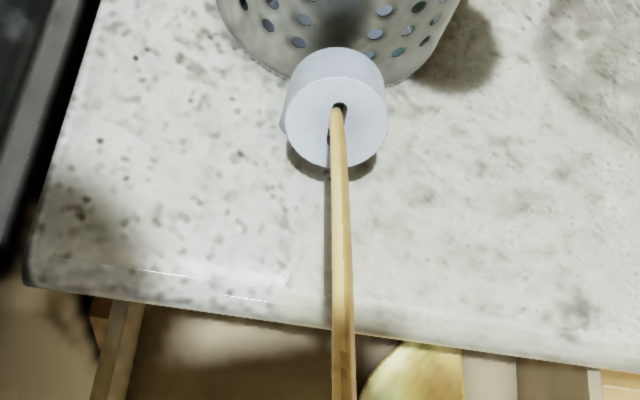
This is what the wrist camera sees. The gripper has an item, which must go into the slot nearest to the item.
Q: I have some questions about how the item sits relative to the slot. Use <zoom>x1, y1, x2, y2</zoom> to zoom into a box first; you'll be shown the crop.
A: <zoom>280, 60, 430, 210</zoom>
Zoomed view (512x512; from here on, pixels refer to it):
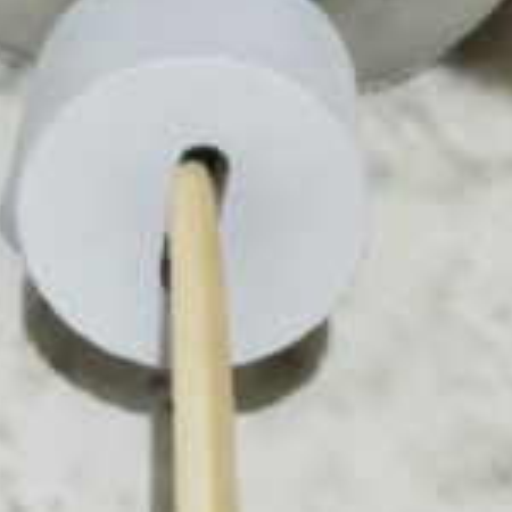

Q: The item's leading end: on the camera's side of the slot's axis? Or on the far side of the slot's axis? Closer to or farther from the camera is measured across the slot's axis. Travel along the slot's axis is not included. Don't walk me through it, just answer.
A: Camera's side

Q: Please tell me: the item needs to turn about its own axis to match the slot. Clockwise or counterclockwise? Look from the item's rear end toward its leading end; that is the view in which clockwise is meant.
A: Clockwise
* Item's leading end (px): [197, 215]
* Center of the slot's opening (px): [193, 222]
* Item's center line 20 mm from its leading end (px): [197, 307]
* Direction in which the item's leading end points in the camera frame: [0.02, -0.58, 0.82]
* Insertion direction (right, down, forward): [0.02, -0.57, 0.82]
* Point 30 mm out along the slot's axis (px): [193, 362]
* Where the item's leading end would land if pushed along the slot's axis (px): [197, 202]
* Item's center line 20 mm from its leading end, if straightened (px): [197, 306]
